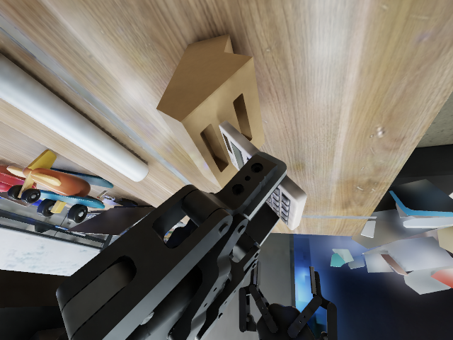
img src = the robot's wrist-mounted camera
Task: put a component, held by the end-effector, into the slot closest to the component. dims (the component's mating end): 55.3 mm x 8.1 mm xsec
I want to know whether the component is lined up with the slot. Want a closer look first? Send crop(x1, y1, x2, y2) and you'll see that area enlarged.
crop(170, 70, 390, 290)
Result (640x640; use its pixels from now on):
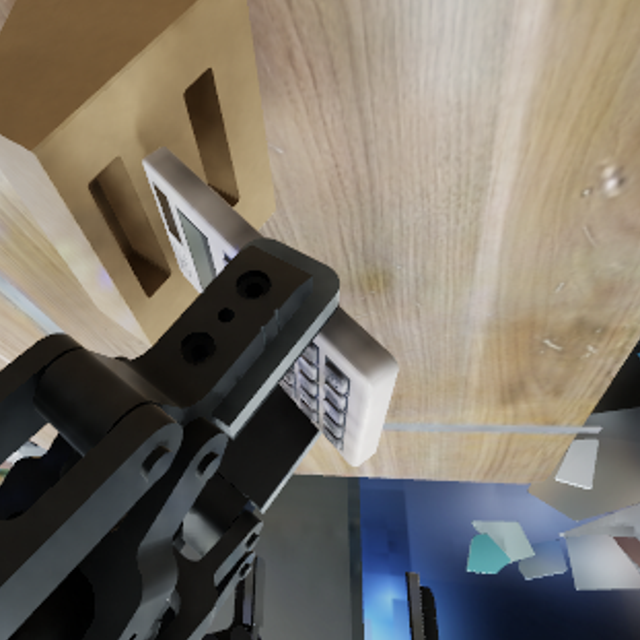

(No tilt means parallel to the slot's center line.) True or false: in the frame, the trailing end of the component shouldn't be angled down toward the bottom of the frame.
True

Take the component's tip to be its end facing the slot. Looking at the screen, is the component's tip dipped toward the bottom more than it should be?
No

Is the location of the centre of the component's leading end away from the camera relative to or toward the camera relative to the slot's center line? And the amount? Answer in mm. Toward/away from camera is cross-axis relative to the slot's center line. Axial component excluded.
0 mm
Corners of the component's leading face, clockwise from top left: (139, 156), (162, 142), (198, 259), (180, 271)
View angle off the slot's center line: 52°
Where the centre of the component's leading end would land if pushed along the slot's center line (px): (153, 205)
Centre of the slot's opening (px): (135, 236)
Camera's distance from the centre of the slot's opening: 17.5 cm

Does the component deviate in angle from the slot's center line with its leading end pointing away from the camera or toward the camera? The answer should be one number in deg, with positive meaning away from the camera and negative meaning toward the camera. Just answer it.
7

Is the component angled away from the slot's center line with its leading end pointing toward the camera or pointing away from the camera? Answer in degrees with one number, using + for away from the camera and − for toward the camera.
7

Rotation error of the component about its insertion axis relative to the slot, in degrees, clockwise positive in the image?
+2

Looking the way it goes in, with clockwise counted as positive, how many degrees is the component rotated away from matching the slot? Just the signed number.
+2
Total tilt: 16°
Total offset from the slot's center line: 12 mm
